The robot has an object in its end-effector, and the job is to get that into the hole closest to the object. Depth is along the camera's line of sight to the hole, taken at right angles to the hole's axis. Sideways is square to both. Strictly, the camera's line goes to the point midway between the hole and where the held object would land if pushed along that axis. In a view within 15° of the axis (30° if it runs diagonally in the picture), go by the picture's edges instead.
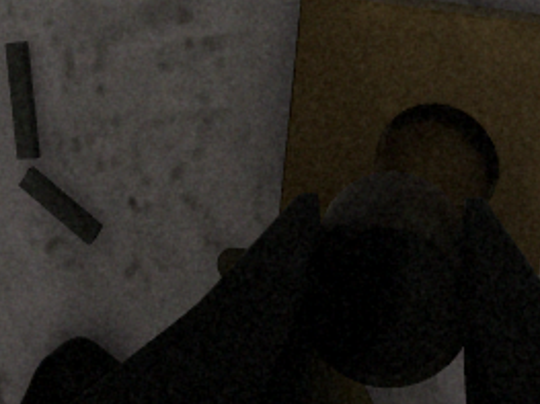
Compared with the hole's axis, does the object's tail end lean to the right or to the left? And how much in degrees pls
right, 9 deg
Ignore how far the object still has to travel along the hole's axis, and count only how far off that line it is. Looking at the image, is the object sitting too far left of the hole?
Yes
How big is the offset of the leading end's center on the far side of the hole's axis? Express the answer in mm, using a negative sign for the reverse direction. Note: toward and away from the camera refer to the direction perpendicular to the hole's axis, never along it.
+3
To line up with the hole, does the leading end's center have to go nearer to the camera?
yes
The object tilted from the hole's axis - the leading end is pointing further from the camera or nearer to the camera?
further
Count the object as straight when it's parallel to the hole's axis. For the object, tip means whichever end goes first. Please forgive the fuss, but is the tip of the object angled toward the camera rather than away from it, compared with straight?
No
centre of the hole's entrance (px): [435, 165]
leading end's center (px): [392, 242]
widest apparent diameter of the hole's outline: 128 px
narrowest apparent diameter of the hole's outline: 119 px
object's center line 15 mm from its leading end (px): [388, 287]
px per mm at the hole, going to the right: 4.9
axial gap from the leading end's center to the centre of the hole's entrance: 32 mm
